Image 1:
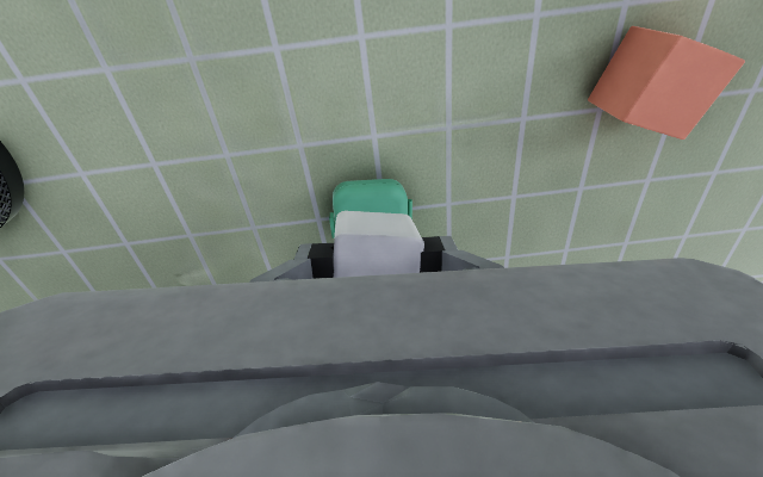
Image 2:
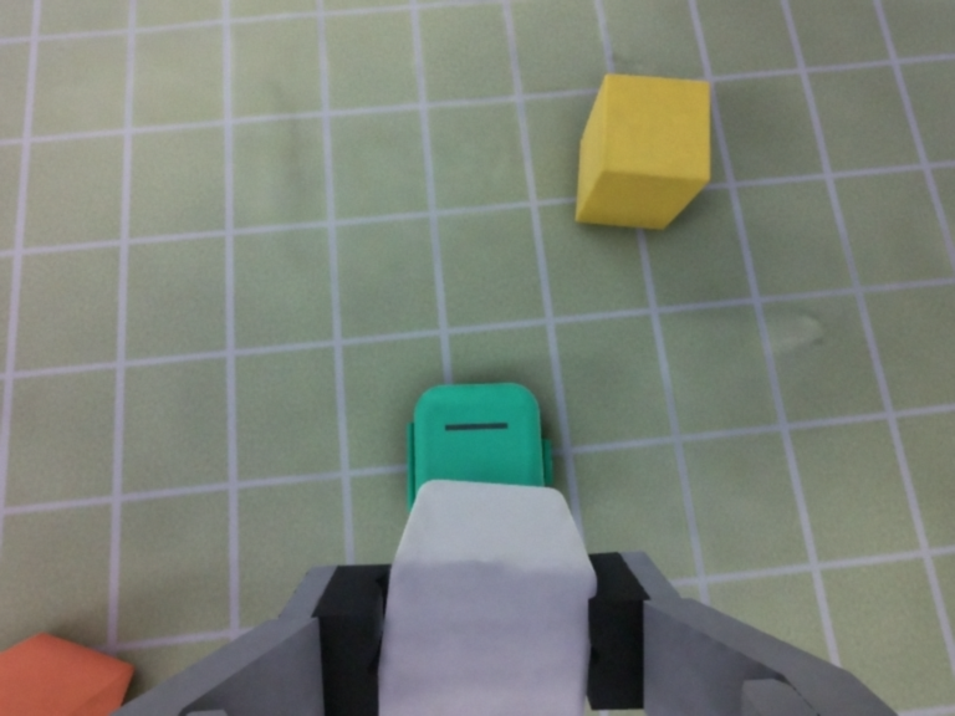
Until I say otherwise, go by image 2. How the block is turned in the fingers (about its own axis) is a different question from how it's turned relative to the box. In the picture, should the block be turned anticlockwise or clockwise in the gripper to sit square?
anticlockwise
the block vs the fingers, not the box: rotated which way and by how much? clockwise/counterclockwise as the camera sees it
clockwise, 7°
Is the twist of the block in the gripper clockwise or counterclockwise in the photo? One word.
clockwise
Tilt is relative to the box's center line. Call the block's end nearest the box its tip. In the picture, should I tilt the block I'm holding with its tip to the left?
No
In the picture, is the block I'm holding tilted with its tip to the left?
Yes
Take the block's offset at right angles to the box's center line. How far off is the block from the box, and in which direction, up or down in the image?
16 mm down
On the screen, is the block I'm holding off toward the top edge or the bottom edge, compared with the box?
bottom
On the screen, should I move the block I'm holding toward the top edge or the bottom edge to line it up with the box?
top
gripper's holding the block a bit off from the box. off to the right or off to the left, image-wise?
to the right
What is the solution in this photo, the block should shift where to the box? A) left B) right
A
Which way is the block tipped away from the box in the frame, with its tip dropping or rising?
rising
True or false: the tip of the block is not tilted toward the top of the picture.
False
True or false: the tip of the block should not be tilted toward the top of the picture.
True
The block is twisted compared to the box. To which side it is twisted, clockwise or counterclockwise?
Clockwise
